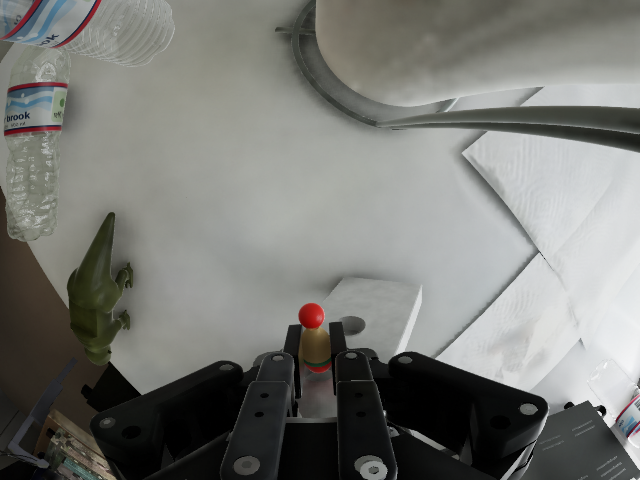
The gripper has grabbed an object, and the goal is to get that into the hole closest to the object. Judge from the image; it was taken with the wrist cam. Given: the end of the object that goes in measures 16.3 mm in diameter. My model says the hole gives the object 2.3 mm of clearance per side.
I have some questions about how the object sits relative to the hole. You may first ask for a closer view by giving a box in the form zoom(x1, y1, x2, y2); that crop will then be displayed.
zoom(250, 290, 390, 430)
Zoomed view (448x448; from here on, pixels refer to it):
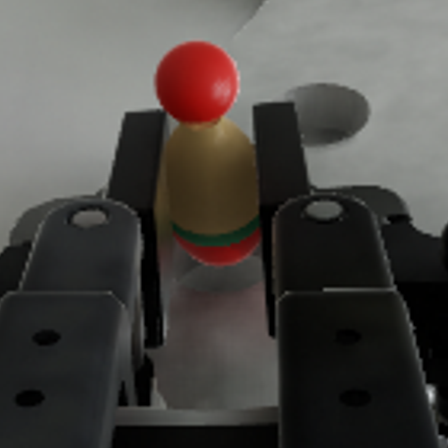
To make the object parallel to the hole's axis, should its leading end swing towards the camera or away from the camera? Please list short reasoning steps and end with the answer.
If it were straight, the object would be seen about 47° from end-on
It's seen about 38° from end-on
Its tail end leans 47 - 38 = 9° towards the camera, so its leading end points away from the camera
Final answer: Towards
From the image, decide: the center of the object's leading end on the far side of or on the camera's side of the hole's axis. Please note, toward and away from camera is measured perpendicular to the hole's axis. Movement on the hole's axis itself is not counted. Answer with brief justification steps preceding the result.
Leading end at [222, 237], hole at [224, 248]
Gap along the axis ≈ 5.7 mm
Pushed straight in, it lands at [226, 262]
Its miss has a component of 14.1 px towards the camera
Scale that way ≈ 4.06 px/mm
Offset = 14.1 / 4.06 = 3.5 mm
Final answer: Camera's side
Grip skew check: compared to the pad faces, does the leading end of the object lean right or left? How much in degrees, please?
Right, 2 degrees
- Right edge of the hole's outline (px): [286, 237]
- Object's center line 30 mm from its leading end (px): [200, 108]
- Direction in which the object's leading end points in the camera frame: [0.10, 0.87, 0.48]
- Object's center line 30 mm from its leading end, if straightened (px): [197, 88]
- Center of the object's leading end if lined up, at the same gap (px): [220, 223]
